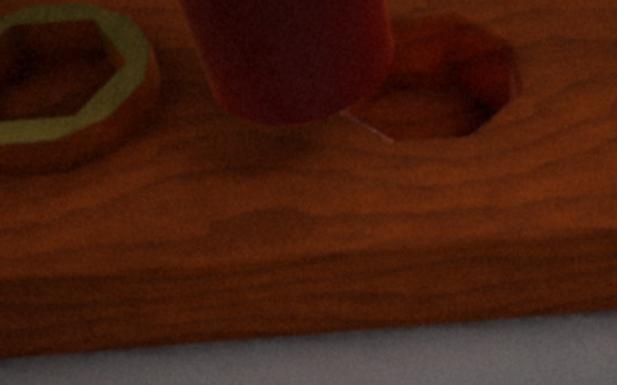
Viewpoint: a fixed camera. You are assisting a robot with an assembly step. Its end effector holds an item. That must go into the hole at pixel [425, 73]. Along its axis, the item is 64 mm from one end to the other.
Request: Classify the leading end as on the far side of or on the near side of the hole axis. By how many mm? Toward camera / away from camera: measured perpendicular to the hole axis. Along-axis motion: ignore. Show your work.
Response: Leading end at (303,66), hole at (425,73)
Gap along the axis ≈ 12.6 mm
Pushed straight in, it lands at (315,138)
Its miss has a component of 54.3 px to the near side
Scale that way ≈ 4.73 px/mm
Offset = 54.3 / 4.73 = 11.5 mm
So: Near side, 11.5 mm
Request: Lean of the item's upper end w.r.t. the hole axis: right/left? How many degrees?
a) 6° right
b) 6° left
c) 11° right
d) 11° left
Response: b
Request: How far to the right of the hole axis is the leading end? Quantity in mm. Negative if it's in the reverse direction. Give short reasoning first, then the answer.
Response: Leading end at (303,66), hole at (425,73)
Gap along the axis ≈ 12.6 mm
Pushed straight in, it lands at (315,138)
Its miss has a component of 116.1 px left
Scale that way ≈ 7.02 px/mm
Offset = 116.1 / 7.02 = 16.5 mm
So: -16.5
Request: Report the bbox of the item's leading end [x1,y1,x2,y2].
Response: [212, 7, 395, 131]
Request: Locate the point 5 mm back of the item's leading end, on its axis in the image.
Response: (294,34)
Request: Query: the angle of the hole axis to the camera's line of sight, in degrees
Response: 50°
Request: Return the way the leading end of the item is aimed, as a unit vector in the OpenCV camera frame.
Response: [0.13, 0.59, 0.80]
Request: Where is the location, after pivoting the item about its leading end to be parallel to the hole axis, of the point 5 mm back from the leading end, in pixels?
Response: (297,34)
